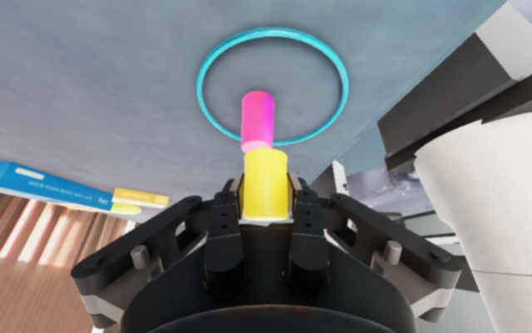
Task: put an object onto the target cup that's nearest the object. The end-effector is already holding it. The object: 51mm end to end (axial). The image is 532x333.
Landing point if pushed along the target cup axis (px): (265, 148)
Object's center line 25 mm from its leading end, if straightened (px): (265, 185)
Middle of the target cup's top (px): (256, 149)
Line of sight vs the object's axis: 66.1 degrees

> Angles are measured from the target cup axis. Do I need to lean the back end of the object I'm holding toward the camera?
Yes.

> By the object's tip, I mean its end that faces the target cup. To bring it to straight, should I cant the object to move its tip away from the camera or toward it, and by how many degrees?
Tip away from the camera, 3.8°
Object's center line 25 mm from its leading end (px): (265, 186)
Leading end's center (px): (265, 158)
